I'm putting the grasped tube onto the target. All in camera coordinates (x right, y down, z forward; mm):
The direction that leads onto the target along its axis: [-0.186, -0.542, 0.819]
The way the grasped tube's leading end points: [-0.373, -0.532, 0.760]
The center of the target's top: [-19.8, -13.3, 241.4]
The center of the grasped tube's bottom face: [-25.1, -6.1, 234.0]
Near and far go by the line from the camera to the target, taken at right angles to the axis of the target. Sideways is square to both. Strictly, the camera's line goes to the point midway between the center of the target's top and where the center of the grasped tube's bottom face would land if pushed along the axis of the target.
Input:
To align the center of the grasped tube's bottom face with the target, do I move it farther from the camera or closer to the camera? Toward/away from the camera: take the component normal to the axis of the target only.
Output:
Closer
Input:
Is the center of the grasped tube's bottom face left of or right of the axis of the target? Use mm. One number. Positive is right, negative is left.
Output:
-7.2
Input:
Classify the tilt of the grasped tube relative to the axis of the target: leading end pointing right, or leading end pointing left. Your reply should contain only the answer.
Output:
Left
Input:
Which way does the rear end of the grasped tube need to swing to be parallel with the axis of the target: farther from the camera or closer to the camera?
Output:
Closer
